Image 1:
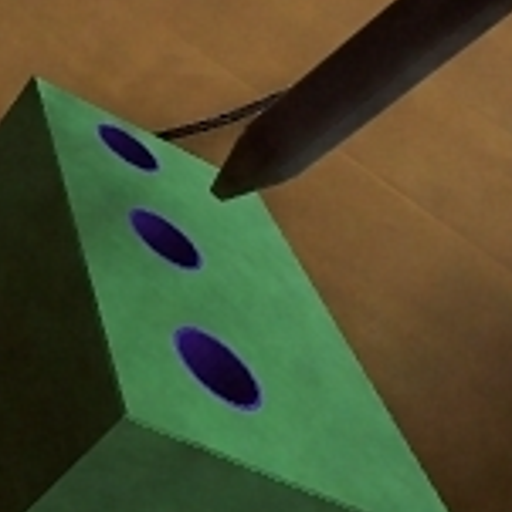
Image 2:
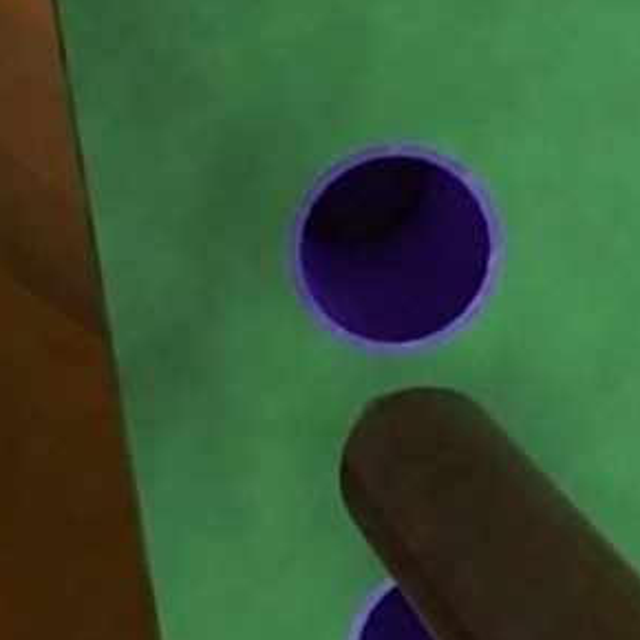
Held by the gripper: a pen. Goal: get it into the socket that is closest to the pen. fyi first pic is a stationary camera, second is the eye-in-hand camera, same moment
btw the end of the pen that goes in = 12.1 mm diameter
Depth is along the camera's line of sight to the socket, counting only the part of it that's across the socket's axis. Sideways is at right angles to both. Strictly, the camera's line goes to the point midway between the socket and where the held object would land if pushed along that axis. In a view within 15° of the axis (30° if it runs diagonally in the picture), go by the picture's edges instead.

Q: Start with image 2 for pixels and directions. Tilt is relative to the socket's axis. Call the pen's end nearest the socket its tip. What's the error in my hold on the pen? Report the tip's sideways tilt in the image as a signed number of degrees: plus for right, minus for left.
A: -7.9°

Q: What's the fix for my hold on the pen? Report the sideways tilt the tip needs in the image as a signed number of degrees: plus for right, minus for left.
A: 7.9°

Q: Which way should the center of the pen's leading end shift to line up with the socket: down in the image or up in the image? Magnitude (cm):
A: Up, 0.89 cm

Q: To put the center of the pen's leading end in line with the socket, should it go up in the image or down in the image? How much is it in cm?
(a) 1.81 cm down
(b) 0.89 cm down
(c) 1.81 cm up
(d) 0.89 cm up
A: d

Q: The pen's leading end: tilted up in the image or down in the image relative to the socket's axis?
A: Up

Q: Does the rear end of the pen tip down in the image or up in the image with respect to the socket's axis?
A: Down

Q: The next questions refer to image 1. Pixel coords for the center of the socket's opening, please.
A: [165, 238]

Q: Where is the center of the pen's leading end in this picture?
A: [214, 196]

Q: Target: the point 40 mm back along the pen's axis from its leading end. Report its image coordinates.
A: [416, 34]

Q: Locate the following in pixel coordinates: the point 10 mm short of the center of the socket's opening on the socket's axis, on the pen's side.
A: [198, 202]

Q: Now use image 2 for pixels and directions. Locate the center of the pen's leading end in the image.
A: [379, 414]

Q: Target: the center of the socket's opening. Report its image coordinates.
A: [395, 250]

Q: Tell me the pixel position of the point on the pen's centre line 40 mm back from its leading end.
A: [547, 624]

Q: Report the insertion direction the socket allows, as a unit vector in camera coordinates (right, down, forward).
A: [-0.12, -0.27, 0.96]

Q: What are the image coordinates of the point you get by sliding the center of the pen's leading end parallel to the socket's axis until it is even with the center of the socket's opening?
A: [357, 359]

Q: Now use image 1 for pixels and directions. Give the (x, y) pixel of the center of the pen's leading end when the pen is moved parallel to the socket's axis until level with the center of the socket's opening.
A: [158, 257]

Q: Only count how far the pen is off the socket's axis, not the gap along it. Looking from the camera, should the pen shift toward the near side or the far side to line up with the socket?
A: Far side

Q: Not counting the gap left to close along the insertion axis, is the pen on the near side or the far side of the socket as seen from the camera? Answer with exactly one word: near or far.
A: near
